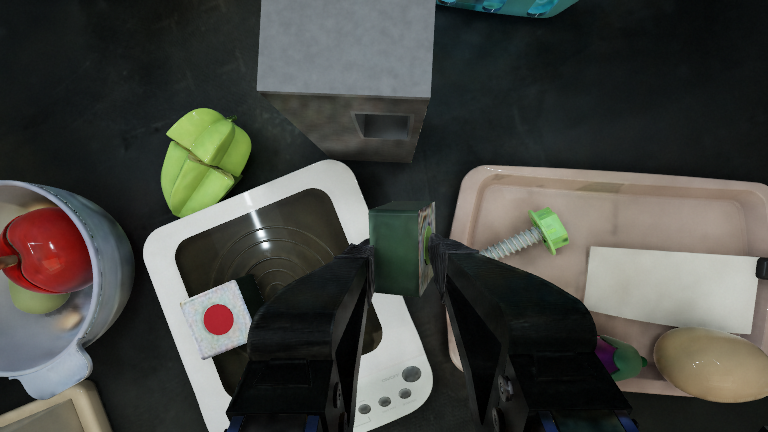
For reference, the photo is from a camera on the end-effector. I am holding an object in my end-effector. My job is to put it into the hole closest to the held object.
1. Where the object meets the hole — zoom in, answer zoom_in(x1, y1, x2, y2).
zoom_in(260, 70, 550, 360)
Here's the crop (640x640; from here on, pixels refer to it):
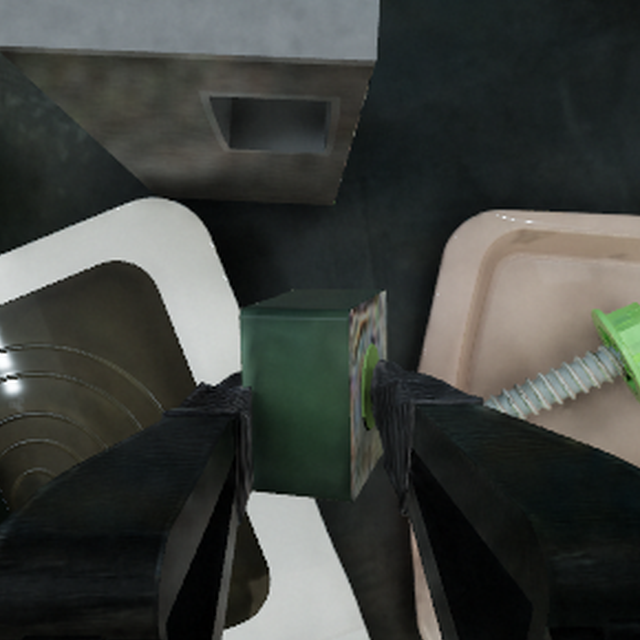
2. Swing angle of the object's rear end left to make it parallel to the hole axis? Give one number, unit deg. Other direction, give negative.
+4.6
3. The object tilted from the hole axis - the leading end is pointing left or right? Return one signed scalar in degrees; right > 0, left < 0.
-4.6
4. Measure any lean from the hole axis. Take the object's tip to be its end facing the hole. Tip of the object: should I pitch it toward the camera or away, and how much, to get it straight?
Away, 8.7°
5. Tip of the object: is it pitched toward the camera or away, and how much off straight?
Toward, 8.7°
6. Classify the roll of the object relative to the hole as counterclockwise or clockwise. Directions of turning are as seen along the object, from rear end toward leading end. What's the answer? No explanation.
Counterclockwise
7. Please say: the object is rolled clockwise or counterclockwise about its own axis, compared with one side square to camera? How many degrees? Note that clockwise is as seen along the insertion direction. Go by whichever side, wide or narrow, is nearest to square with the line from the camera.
15.9 deg counterclockwise
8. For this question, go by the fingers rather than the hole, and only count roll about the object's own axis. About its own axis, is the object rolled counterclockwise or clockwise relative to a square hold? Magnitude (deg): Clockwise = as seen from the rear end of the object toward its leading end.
18.5 deg counterclockwise
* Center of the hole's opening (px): (273, 128)
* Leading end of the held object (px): (319, 297)
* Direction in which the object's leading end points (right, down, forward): [-0.03, -0.99, -0.15]
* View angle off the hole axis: 74.3 deg
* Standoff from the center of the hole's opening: 35 mm
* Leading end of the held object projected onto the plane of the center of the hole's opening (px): (328, 130)
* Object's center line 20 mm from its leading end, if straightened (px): (314, 392)
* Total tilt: 9.8 deg
